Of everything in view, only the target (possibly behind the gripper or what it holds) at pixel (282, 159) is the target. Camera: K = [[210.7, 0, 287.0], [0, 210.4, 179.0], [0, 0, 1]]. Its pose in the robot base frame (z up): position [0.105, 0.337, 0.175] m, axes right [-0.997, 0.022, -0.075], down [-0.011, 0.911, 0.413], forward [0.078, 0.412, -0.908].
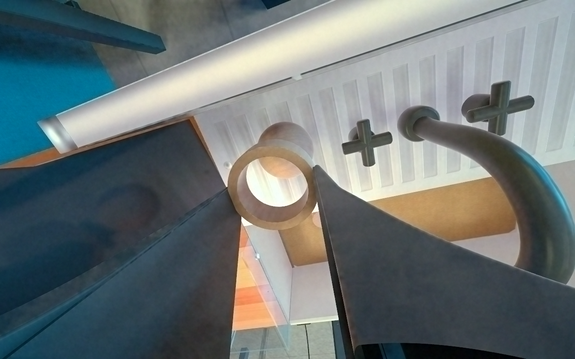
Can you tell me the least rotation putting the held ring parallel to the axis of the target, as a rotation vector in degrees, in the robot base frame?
[-3, -1, 0]
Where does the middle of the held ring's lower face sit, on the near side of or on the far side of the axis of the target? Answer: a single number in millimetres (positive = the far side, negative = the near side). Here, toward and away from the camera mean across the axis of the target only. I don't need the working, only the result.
0.6
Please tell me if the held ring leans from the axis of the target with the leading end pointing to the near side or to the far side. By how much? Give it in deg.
3° to the far side
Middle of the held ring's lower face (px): [276, 179]
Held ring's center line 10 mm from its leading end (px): [274, 186]
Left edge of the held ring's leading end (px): [238, 167]
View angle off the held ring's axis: 23°
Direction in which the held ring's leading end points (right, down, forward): [0.09, -0.36, 0.93]
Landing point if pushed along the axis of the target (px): [282, 160]
